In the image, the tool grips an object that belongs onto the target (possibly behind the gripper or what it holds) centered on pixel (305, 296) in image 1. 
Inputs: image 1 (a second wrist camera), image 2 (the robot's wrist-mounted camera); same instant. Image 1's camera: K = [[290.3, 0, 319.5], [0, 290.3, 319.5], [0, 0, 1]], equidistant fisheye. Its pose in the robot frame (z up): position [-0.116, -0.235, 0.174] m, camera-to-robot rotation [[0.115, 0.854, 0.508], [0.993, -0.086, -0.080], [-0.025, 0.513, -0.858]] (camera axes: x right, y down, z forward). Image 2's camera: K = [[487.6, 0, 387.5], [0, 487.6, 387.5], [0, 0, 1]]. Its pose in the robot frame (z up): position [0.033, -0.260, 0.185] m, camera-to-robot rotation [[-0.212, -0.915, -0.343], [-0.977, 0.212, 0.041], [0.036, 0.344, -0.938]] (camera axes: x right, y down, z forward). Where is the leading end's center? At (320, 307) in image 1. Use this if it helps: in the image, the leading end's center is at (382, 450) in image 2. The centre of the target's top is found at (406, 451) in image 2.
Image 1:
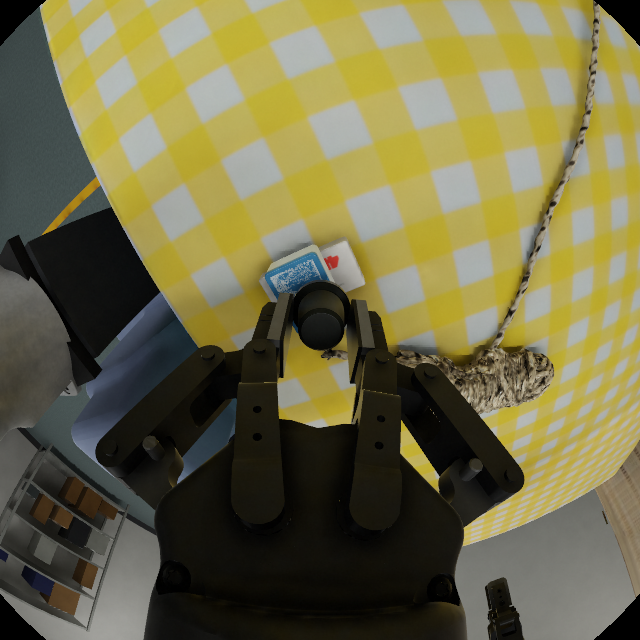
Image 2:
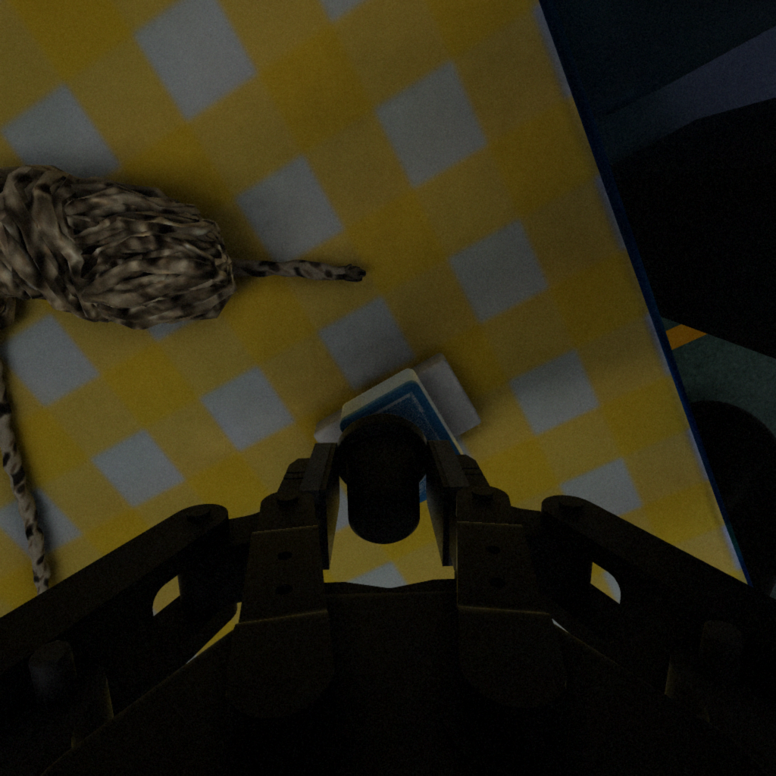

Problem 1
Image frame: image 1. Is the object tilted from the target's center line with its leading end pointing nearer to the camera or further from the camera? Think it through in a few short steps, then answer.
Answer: If it were straight, the object would be seen about 28° from end-on
It's seen about 18° from end-on
Its rear end leans 28 - 18 = 10° nearer to the camera, so its leading end points further from the camera
Answer: further
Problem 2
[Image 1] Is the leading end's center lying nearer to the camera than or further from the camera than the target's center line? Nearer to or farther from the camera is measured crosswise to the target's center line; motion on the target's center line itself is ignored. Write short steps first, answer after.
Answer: Image 1: leading end at (320, 307), target at (305, 296)
Image 2: leading end at (382, 450), target at (406, 451)
Let g be the gap along the axis, d the offset away from image 1's camera, and s the offset to the right in image 1
s ≈ 8.6 mm
In image 1 it looks 4.2 mm out along the axis: 0.45 g + 0.89 d - 0.05 s = 4.2
In image 2 it looks -1.6 mm out along the axis: 0.47 g - 0.87 d - 0.13 s = -1.6
Solving: g = 4.4 mm, d = 3.0 mm
Answer: further
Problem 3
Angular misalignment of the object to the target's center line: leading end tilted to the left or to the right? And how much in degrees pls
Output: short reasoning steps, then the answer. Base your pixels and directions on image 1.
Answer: Leading end at (320, 307)
30 mm back along its center line: (321, 328)
If it were straight, that would be at (319, 338)
The difference has a component of 0.4 px to the right
At about 2.24 px/mm, that's 0.4 / 2.24 = 0.2 mm
Its rear end leans asin(0.2 / 30) = 0° that way
Answer: 0°
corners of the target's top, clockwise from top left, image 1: (262, 275), (314, 251), (347, 317), (298, 336)
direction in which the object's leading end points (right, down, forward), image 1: [0.00, -0.36, 0.93]
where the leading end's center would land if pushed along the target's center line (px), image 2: (382, 444)
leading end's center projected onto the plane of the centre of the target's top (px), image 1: (321, 303)
